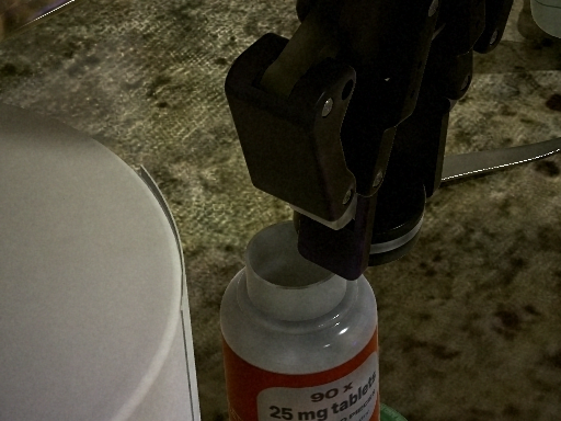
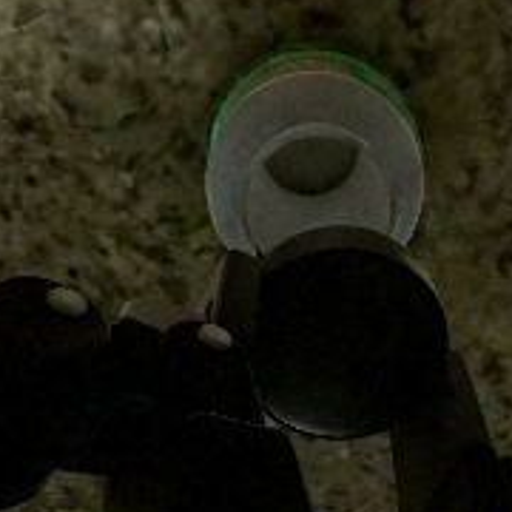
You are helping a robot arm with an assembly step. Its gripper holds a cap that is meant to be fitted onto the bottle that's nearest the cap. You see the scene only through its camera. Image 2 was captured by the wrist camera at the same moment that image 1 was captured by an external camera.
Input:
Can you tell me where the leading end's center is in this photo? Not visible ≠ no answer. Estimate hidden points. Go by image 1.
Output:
[357, 222]
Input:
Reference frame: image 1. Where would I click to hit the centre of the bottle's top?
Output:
[294, 254]
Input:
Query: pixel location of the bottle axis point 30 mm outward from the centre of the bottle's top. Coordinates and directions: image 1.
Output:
[290, 182]
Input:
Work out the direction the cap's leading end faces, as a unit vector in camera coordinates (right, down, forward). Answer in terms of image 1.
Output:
[-0.06, 0.72, 0.69]
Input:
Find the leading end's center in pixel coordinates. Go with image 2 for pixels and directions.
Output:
[338, 320]
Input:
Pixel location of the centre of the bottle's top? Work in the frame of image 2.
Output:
[318, 210]
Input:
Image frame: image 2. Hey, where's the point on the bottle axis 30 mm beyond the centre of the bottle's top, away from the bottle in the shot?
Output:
[323, 248]
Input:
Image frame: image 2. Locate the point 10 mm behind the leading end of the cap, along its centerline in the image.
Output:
[341, 343]
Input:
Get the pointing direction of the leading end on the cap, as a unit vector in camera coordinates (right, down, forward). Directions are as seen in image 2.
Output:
[-0.04, -0.50, 0.87]
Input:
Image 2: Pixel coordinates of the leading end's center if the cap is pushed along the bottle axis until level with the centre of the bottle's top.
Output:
[336, 302]
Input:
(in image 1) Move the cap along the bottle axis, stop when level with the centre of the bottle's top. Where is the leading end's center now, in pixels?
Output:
[358, 248]
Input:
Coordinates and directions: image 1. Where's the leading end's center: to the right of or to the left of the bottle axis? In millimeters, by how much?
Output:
right, 19.8 mm
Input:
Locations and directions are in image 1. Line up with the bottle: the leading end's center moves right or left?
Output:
left
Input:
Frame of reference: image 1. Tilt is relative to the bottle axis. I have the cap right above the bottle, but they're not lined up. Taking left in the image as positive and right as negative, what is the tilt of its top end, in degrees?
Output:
-6°
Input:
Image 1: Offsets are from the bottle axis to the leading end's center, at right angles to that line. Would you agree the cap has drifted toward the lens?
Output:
No
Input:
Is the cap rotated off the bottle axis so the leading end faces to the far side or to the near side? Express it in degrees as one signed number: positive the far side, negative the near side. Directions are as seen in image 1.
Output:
1
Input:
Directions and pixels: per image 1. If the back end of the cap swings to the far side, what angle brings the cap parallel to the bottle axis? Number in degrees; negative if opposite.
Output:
1
